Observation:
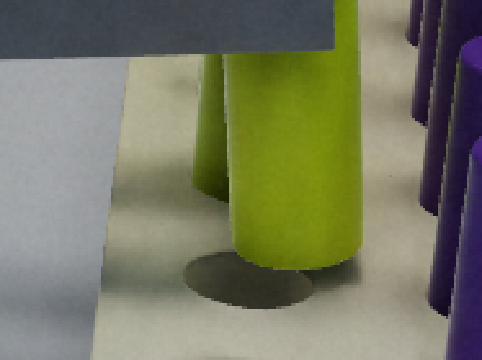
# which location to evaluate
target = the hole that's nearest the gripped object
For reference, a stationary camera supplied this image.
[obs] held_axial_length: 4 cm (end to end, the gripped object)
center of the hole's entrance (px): [249, 278]
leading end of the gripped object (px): [298, 244]
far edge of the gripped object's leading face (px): [300, 216]
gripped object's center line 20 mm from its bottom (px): [292, 73]
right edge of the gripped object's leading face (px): [364, 243]
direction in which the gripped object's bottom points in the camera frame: [0.00, 0.89, 0.46]
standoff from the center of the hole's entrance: 2 mm
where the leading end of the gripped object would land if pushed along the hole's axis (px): [296, 262]
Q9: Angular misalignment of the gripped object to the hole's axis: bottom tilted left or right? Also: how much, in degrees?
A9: right, 7°
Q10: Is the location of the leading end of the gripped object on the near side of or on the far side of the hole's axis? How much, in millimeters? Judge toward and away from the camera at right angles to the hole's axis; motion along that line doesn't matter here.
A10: far side, 5 mm
